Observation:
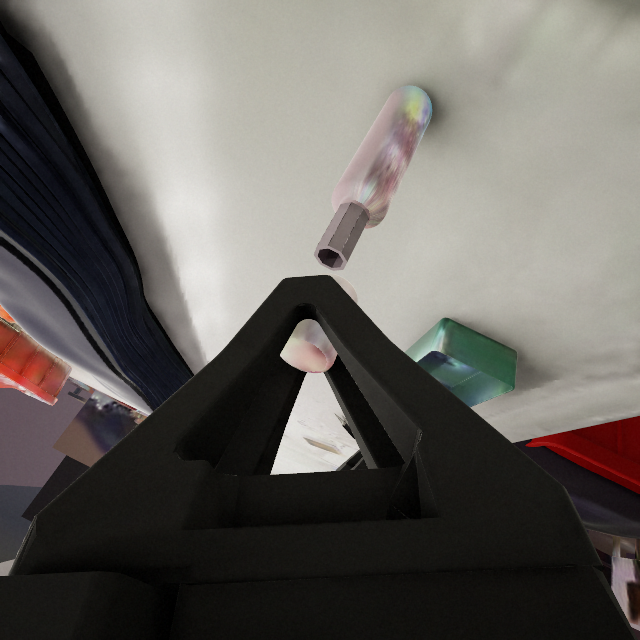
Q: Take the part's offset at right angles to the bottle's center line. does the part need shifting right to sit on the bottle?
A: no

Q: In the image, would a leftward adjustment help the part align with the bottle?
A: Yes

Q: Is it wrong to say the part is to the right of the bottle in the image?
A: No

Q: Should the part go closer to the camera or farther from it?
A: Farther

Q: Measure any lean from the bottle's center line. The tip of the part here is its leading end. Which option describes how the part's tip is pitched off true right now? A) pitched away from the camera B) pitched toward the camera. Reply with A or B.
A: A

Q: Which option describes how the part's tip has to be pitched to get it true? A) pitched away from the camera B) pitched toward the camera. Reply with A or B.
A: B
